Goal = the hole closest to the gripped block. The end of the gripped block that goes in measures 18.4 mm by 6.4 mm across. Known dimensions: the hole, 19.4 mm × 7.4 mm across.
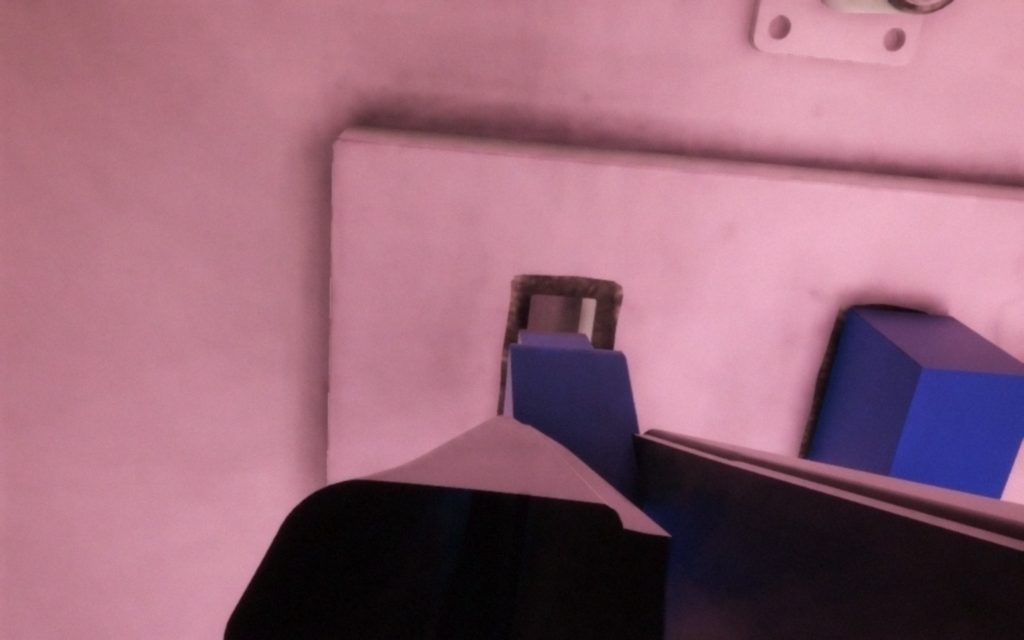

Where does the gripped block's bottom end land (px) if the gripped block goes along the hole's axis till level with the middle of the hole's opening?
[535, 371]
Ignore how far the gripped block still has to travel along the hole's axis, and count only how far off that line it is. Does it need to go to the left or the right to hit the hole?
right
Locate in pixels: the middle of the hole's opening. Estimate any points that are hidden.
[554, 377]
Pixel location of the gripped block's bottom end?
[543, 423]
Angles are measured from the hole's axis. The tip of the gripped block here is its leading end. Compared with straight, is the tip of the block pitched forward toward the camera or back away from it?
The tip is pitched back away from the camera.
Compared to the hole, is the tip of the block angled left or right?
Left.
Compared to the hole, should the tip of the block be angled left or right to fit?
Right.
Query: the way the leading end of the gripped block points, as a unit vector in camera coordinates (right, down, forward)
[-0.05, -0.24, 0.97]
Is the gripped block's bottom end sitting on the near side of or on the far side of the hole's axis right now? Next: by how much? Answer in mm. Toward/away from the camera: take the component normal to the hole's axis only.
Near side, 1.1 mm
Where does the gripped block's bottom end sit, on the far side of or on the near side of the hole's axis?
Near side
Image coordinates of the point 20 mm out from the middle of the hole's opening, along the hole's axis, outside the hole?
[573, 475]
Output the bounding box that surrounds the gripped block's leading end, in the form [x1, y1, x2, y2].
[503, 329, 586, 511]
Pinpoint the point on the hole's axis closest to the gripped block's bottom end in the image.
[564, 429]
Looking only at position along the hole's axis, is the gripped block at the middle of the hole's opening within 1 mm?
No
